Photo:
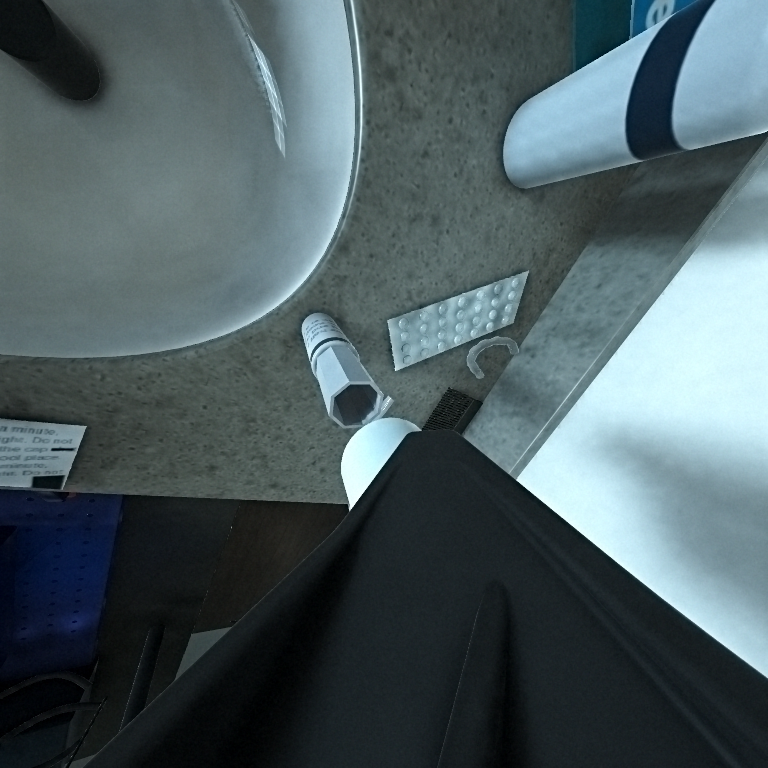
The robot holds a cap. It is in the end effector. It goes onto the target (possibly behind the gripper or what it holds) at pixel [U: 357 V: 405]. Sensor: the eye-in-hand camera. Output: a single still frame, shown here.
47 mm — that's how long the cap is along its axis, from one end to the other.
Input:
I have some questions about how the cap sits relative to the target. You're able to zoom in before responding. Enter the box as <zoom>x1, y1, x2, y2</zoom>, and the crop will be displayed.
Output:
<zoom>280, 370, 480, 570</zoom>
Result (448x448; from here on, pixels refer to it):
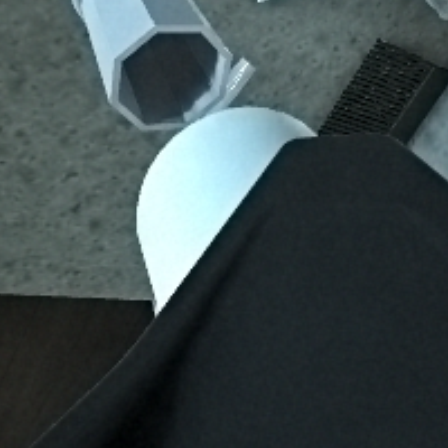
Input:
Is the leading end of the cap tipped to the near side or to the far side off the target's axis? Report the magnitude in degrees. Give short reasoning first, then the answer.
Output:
Leading end at [234, 195]
10 mm back along its center line: [258, 233]
If it were straight, that would be at [259, 246]
The difference has a component of 10.2 px to the near side
At about 4.8 px/mm, that's 10.2 / 4.8 = 2.1 mm
Its back end leans asin(2.1 / 10) = 12° that way, so its leading end points to the far side
Final answer: 12° to the far side
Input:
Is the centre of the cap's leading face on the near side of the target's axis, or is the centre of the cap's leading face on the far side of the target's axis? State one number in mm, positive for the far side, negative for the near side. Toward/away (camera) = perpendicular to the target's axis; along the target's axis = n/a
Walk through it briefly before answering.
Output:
Leading end at [234, 195], target at [172, 79]
Gap along the axis ≈ 30.2 mm
Pushed straight on, it lands at [180, 88]
Its miss has a component of 11.3 px to the far side
Scale that way ≈ 4.24 px/mm
Offset = 11.3 / 4.24 = 2.7 mm
Final answer: 2.7
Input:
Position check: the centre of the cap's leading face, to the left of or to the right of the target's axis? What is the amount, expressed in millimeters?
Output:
0.5 mm right
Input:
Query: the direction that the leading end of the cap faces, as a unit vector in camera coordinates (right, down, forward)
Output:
[-0.32, -0.25, 0.92]
